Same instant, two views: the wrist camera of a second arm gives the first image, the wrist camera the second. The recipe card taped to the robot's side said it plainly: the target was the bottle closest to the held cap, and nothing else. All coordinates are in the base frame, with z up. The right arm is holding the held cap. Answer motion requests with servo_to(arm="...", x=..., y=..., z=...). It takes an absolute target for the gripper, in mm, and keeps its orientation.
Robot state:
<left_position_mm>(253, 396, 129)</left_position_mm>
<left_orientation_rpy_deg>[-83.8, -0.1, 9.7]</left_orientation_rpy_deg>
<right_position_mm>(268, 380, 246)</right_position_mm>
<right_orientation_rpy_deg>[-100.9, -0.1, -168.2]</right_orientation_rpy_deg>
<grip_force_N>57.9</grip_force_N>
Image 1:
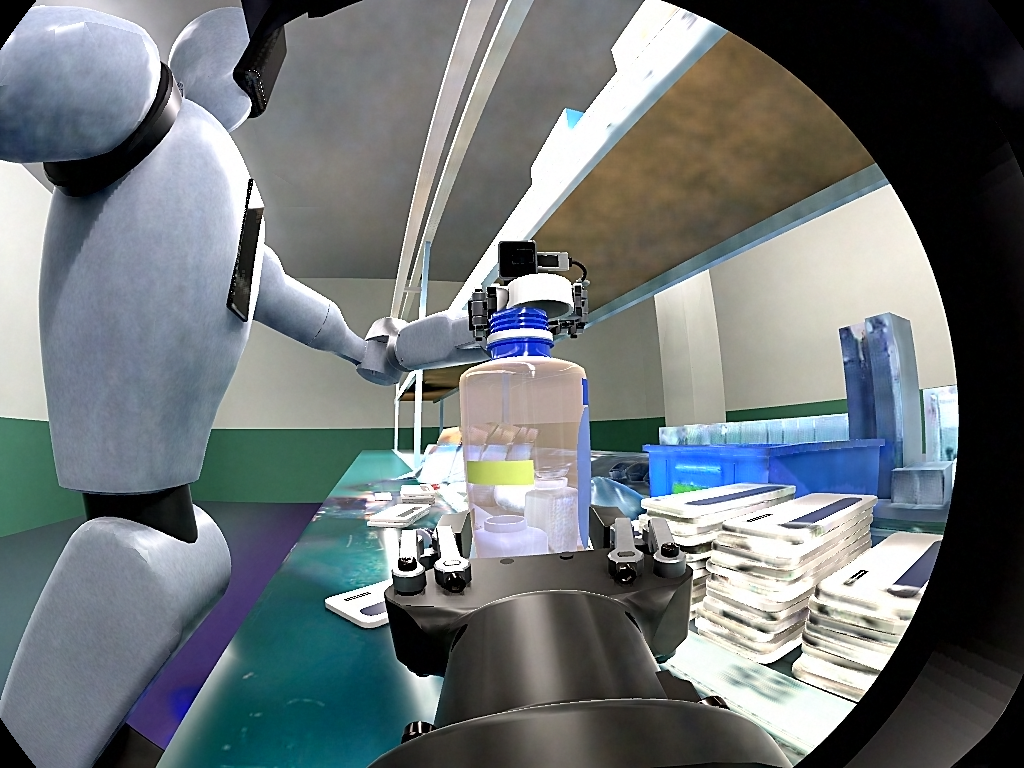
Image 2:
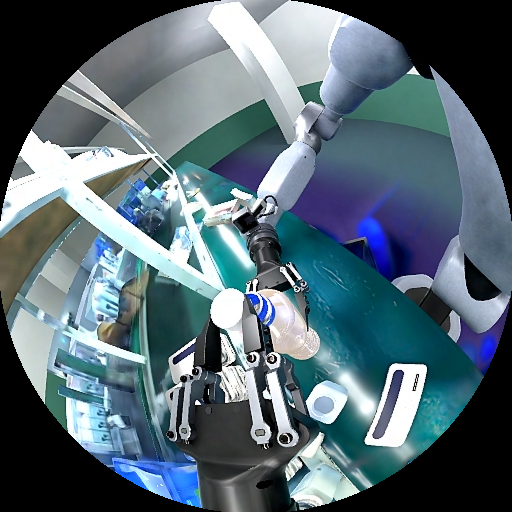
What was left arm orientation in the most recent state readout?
[-83.8, -0.1, 9.7]
